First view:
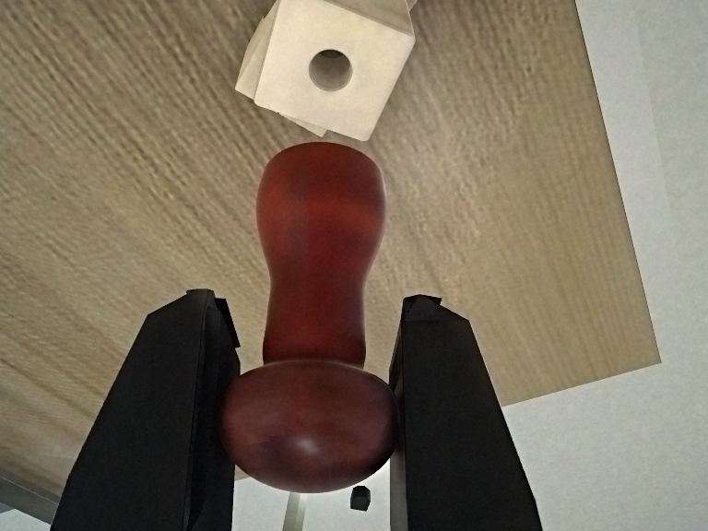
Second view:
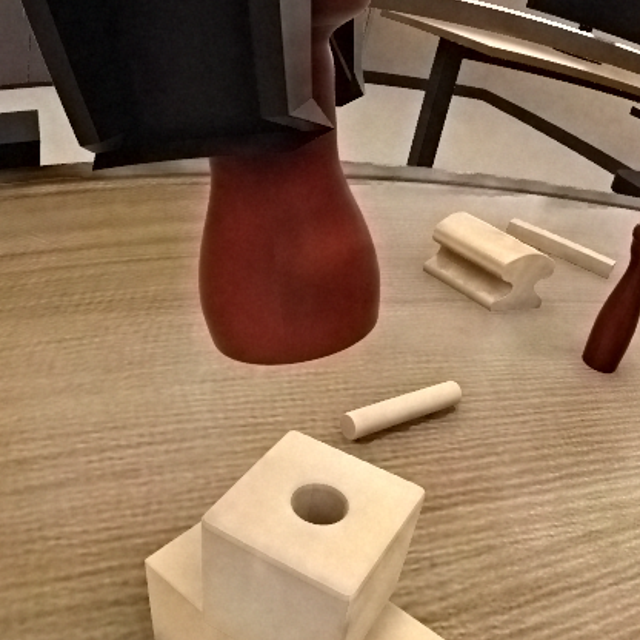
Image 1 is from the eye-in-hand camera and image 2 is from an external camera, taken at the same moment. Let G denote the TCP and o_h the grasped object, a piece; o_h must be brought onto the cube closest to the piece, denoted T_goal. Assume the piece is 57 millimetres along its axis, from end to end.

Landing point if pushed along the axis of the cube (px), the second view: [274, 488]
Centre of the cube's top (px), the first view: [330, 72]
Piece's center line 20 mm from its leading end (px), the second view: [277, 190]
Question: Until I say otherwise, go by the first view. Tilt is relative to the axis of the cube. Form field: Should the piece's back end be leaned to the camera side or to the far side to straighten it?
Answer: The back end should be leaned 16° to the camera side.
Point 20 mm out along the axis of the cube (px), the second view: [335, 405]
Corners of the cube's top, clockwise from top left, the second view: [196, 517], [293, 423], [429, 487], [352, 599]
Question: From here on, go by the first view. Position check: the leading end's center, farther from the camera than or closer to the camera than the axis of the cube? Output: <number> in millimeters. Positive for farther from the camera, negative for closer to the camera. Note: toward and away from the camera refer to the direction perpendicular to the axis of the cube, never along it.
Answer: 7.8
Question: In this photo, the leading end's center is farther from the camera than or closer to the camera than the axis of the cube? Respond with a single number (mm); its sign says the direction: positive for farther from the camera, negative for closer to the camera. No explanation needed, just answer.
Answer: 7.8
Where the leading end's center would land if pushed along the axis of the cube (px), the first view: [326, 104]
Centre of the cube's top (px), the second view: [318, 501]
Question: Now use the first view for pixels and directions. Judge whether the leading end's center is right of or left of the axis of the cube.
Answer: Left
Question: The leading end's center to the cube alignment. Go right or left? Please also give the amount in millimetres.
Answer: Right, 0.7 mm
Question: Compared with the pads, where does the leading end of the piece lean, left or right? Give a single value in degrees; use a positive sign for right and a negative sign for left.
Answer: 2
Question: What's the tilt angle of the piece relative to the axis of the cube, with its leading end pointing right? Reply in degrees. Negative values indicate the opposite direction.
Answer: 1
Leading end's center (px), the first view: [323, 181]
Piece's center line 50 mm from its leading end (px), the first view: [309, 440]
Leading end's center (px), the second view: [295, 326]
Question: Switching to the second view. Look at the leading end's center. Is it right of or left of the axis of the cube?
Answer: Left
